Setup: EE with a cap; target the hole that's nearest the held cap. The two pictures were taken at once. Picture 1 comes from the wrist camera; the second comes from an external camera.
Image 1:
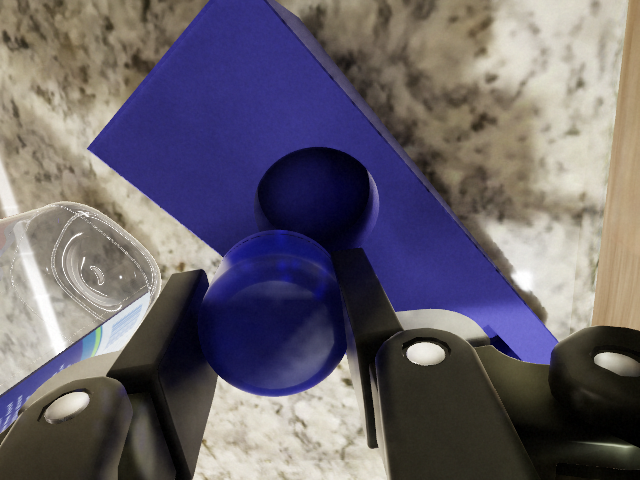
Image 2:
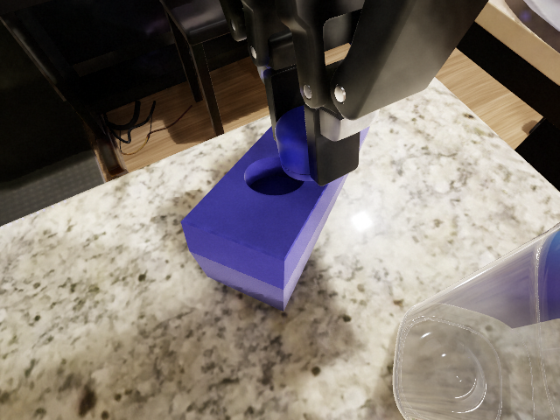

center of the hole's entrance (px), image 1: [317, 209]
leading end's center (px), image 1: [278, 290]
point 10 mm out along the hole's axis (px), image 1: [319, 225]
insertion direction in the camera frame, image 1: [-0.07, -0.45, 0.89]
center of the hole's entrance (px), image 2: [274, 175]
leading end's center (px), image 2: [312, 159]
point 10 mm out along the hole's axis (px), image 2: [274, 159]
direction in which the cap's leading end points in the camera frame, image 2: [0.18, 0.65, 0.74]
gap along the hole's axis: 13 mm
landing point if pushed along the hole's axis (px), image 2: [310, 179]
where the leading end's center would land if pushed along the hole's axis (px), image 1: [279, 264]
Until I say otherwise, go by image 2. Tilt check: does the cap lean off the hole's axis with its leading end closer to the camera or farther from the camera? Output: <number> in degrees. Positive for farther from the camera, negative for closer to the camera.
5
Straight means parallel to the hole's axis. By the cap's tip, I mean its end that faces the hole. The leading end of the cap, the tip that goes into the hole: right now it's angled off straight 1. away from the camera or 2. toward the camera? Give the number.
1
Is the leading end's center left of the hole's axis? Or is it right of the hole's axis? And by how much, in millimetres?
19 mm right
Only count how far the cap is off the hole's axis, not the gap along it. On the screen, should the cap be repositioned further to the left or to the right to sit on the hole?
It should be repositioned further to the left.
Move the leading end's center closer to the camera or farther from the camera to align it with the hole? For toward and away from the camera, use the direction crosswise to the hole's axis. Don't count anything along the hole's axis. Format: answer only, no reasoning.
farther
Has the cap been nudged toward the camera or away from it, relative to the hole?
Toward it
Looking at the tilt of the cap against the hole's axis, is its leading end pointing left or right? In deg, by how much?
10 degrees right
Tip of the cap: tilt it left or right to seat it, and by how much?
Left by 10°
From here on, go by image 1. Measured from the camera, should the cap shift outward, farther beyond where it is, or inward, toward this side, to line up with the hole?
Inward
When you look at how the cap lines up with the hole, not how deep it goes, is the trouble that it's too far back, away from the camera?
Yes
